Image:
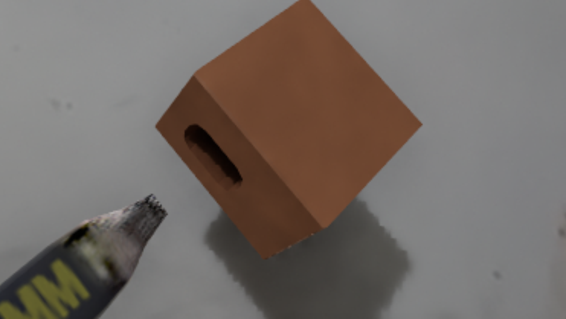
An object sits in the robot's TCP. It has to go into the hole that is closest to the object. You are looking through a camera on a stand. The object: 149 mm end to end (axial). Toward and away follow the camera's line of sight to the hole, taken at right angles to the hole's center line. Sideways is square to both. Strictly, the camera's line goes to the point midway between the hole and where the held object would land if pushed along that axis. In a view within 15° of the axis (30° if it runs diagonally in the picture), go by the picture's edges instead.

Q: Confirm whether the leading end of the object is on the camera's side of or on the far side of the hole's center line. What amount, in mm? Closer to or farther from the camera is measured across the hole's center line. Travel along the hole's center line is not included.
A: 0 mm

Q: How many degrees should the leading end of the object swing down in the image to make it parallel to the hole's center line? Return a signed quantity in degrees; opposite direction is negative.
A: +1

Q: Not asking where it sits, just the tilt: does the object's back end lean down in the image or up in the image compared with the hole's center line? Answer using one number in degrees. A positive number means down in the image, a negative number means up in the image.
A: +1

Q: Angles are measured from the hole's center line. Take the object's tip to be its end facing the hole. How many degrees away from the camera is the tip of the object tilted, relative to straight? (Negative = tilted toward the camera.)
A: -2°

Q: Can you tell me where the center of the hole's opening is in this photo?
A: (212, 158)

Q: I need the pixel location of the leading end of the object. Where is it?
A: (159, 204)

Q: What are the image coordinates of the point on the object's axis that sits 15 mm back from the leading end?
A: (91, 262)

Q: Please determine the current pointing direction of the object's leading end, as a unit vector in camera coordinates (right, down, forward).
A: [0.67, -0.49, 0.56]

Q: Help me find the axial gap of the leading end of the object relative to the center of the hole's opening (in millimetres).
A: 14

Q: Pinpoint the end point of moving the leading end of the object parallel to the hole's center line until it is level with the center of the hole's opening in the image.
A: (213, 159)

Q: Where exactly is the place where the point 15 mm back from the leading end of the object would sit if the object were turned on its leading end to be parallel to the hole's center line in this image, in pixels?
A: (90, 260)
